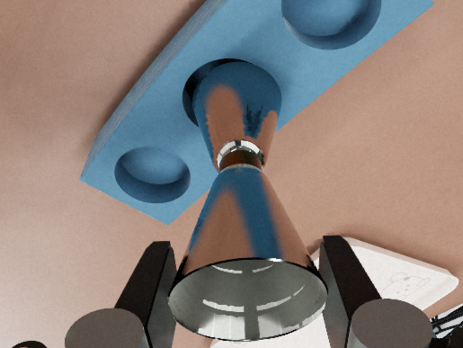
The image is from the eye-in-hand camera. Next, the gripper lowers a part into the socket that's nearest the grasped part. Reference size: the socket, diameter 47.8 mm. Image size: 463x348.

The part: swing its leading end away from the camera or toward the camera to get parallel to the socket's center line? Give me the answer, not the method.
Toward
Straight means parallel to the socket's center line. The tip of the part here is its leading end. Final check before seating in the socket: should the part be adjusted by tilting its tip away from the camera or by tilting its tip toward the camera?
It should be adjusted by tilting its tip 3.4° toward the camera.
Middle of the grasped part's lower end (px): (237, 102)
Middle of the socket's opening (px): (228, 99)
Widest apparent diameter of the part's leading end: 89 px
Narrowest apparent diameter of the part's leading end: 77 px
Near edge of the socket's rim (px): (226, 58)
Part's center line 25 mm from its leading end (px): (238, 128)
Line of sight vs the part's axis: 29.0 degrees
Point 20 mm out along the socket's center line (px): (228, 121)
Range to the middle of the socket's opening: 20.1 cm
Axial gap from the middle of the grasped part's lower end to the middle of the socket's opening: 3.6 mm
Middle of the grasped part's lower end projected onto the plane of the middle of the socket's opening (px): (237, 98)
